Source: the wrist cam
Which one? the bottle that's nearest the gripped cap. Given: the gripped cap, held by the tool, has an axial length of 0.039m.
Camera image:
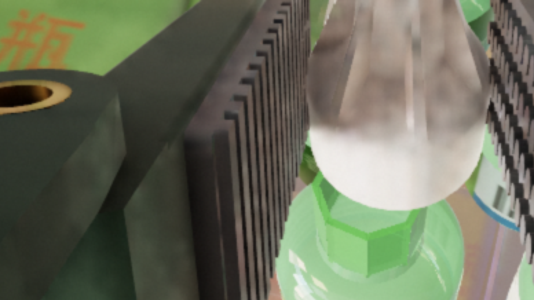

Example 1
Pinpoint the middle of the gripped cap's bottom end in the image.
(396, 134)
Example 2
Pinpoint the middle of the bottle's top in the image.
(370, 187)
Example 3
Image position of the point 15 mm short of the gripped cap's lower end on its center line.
(398, 77)
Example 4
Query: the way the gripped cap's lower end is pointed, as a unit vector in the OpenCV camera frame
[0.01, 0.41, 0.91]
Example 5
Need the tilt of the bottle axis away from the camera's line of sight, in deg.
30
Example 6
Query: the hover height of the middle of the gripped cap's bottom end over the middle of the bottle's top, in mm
22.2
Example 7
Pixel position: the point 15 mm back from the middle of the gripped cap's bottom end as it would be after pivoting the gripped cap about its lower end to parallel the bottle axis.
(400, 75)
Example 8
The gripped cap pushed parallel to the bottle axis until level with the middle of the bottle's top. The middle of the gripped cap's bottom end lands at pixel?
(392, 202)
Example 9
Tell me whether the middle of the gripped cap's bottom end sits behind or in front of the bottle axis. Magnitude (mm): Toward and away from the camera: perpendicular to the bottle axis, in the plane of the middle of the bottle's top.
2.8 mm in front
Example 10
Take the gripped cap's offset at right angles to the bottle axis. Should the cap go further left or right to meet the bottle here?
left
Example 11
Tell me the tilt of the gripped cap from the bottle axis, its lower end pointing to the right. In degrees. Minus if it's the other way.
+1
